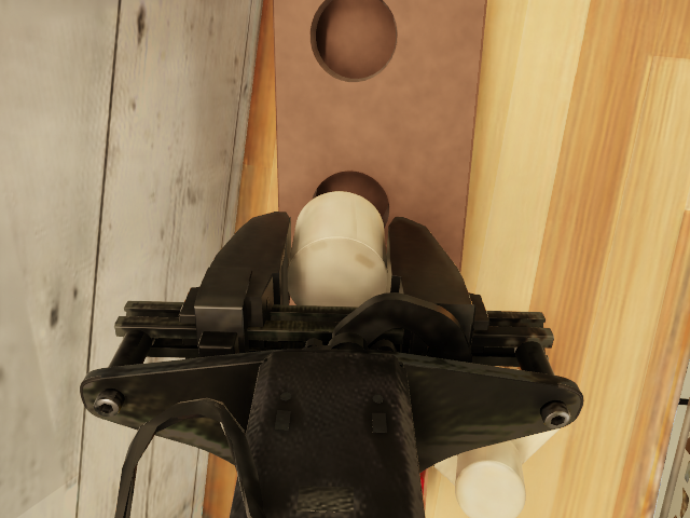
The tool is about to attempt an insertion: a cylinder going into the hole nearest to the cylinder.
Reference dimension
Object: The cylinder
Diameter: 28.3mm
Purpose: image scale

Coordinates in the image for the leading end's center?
(339, 231)
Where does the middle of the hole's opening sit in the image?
(350, 209)
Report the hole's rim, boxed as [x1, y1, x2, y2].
[311, 170, 389, 246]
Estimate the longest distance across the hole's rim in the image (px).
79 px
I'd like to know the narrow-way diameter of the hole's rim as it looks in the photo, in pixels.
75 px
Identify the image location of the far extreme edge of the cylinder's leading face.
(332, 268)
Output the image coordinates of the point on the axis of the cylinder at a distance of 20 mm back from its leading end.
(338, 263)
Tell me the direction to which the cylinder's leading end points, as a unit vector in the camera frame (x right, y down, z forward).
[0.01, -0.51, 0.86]
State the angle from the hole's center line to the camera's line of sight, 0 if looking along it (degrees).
17 degrees
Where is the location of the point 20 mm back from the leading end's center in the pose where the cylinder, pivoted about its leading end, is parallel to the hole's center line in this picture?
(335, 253)
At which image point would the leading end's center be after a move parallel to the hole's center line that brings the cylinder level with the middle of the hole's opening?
(345, 204)
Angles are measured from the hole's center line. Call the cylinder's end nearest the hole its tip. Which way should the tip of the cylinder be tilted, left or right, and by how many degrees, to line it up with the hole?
Right, 4 degrees
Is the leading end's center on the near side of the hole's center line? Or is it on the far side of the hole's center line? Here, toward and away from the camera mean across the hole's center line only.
Near side
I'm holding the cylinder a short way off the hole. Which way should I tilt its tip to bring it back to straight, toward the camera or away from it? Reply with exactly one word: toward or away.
away
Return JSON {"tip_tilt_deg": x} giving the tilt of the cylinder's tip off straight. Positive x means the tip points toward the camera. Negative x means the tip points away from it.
{"tip_tilt_deg": 9}
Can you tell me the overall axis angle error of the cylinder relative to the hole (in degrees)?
10 degrees
